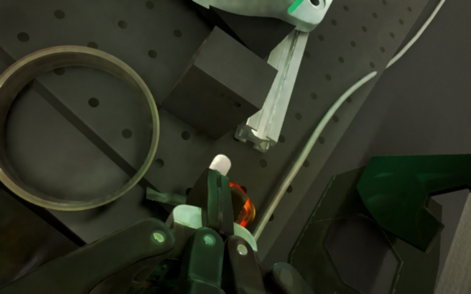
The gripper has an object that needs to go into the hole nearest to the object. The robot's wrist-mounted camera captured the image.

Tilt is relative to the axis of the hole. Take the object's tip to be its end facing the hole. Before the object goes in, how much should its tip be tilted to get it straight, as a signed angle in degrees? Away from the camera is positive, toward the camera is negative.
+9°

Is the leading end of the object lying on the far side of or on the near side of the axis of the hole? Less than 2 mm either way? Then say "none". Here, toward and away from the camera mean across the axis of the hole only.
none

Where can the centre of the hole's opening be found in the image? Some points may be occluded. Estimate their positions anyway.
(230, 100)

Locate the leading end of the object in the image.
(225, 156)

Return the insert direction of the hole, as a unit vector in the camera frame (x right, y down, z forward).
[0.37, -0.82, 0.45]

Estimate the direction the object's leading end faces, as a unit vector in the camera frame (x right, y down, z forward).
[0.47, -0.83, 0.30]

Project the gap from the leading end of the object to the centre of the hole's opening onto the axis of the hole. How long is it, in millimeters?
30 mm

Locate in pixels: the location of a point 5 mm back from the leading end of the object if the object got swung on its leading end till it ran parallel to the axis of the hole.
(221, 164)

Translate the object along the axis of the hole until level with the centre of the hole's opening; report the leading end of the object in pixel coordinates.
(247, 108)
